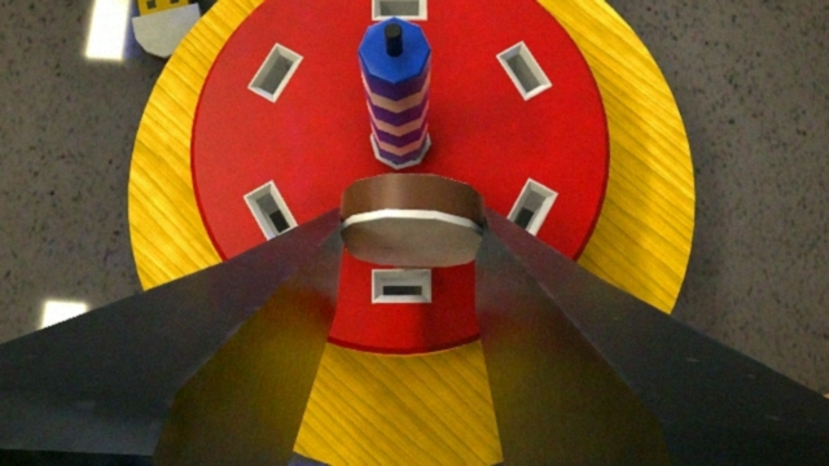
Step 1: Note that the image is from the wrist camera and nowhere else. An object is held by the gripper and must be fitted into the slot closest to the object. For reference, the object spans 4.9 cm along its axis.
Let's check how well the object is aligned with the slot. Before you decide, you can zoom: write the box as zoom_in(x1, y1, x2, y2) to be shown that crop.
zoom_in(330, 210, 480, 360)
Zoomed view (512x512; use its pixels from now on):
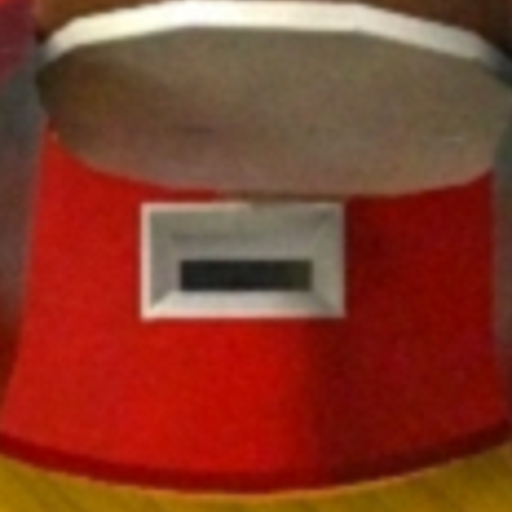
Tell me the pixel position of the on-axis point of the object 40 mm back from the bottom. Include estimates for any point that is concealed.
(278, 9)
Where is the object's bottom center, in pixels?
(286, 192)
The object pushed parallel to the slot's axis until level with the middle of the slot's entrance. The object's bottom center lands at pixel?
(286, 195)
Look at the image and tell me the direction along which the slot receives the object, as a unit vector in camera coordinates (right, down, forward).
[-0.01, 0.19, 0.98]
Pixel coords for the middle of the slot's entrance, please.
(242, 259)
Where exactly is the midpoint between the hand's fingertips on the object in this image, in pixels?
(271, 47)
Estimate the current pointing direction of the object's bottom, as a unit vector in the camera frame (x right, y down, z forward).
[0.01, 0.29, 0.96]
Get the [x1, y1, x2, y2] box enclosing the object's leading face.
[228, 176, 345, 208]
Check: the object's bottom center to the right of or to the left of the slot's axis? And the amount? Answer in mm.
right, 3.0 mm
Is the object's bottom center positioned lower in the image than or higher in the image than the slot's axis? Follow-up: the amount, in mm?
higher, 4.5 mm
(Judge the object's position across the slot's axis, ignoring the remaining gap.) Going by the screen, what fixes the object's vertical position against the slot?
Bring it lower
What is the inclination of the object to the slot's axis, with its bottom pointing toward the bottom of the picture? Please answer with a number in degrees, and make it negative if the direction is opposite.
6
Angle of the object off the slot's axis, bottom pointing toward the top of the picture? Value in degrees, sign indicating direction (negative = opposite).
-6
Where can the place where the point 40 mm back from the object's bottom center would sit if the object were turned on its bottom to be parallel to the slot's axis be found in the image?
(291, 81)
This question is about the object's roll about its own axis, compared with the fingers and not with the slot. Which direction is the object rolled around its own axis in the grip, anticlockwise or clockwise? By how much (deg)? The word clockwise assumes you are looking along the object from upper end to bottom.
anticlockwise, 1 degree
